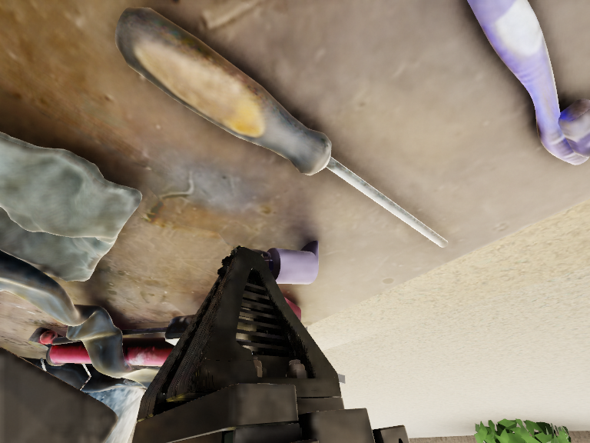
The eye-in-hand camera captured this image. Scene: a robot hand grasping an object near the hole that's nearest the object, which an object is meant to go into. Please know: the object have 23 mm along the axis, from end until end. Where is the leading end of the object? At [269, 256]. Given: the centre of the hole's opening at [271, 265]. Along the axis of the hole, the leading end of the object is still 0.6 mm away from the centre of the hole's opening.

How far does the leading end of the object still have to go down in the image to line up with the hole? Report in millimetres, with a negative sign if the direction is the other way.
5
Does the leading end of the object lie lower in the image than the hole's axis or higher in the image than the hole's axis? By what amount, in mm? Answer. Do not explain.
higher, 5 mm
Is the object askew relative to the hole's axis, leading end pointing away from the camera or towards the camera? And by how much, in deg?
away, 8.5°
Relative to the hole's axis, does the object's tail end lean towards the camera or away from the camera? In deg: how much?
towards, 8.5°
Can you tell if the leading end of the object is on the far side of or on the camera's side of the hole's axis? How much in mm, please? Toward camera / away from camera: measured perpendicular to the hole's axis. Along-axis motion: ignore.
far side, 1 mm
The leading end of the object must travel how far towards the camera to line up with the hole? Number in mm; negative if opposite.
1
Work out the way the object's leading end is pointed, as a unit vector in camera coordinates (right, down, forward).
[0.71, 0.16, 0.69]
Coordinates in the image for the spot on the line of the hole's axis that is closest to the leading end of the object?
[270, 265]
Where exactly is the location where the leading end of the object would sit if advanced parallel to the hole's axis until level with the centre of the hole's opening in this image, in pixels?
[270, 256]
